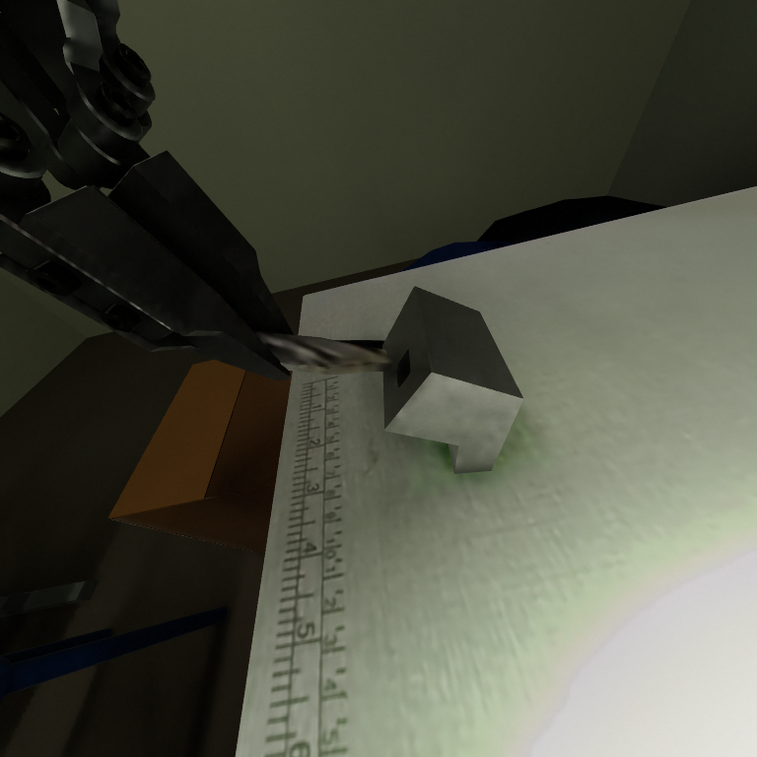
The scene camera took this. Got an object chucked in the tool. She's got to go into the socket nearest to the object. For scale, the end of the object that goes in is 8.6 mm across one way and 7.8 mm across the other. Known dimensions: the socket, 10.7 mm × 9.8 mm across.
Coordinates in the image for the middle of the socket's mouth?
(403, 368)

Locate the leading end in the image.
(391, 364)

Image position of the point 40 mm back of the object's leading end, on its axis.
(281, 349)

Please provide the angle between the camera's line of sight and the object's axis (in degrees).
82.7°

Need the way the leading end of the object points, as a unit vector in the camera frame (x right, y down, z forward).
[0.99, 0.13, 0.08]

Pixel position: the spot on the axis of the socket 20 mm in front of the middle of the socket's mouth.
(345, 352)

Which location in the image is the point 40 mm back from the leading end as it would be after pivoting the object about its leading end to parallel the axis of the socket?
(279, 332)

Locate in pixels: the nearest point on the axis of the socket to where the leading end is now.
(400, 368)

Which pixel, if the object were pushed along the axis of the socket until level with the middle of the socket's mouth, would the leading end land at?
(394, 365)

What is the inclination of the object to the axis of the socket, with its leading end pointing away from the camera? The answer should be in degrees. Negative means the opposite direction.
-11.1

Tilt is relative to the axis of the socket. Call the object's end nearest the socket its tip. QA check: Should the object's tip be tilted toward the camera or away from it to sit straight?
The tip should be tilted 11.1° away from the camera.

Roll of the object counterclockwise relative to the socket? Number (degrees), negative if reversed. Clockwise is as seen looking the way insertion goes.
-17.0

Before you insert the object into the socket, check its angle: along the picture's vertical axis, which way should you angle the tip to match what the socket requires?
Down

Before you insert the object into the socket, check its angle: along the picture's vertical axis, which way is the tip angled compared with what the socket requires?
Up

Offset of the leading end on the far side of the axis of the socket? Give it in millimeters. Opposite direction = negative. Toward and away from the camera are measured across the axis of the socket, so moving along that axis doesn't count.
9.6

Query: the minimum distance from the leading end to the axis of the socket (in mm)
9.6 mm
